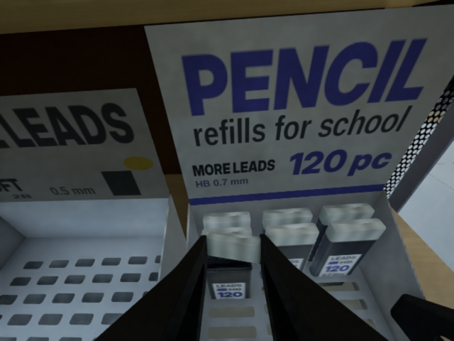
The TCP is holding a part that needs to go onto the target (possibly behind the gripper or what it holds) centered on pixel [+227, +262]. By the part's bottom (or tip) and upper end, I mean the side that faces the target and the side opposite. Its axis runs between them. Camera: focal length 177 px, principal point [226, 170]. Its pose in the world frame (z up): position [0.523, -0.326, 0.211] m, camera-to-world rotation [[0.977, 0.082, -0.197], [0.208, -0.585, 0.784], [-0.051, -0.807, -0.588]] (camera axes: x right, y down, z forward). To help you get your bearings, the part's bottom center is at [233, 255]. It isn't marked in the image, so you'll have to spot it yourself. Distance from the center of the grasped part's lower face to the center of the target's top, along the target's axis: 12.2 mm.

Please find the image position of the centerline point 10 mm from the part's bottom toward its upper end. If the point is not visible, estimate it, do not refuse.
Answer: [232, 240]
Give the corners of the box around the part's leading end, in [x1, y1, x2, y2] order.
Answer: [205, 247, 261, 264]
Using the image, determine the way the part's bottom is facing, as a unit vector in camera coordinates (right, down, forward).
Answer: [0.04, 0.97, 0.22]
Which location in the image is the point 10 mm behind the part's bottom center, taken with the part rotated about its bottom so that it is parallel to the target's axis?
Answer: [232, 245]
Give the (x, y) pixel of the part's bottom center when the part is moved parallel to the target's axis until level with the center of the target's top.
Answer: [234, 265]
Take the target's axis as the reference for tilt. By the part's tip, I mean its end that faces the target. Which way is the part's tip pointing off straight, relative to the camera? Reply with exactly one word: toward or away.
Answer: toward
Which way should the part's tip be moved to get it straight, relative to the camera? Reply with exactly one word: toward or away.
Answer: away
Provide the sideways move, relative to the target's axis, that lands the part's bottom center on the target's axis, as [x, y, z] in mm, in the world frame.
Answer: [-4.6, 0.6, 0.0]
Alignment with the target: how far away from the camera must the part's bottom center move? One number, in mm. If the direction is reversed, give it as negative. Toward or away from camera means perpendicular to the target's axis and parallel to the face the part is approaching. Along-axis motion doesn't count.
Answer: 1.8
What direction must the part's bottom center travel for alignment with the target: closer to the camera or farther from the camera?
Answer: Farther
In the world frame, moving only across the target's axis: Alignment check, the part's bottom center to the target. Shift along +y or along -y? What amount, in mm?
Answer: +y, 0.6 mm
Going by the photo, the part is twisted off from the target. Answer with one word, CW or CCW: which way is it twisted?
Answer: CW
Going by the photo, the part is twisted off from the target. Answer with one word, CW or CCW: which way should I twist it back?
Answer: CCW
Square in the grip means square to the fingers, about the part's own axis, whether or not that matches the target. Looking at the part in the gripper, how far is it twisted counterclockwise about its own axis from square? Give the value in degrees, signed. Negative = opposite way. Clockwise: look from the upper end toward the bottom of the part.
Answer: -15
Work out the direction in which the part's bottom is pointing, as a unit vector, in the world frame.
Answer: [0.08, -0.39, -0.92]
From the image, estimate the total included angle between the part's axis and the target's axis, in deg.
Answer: 23°
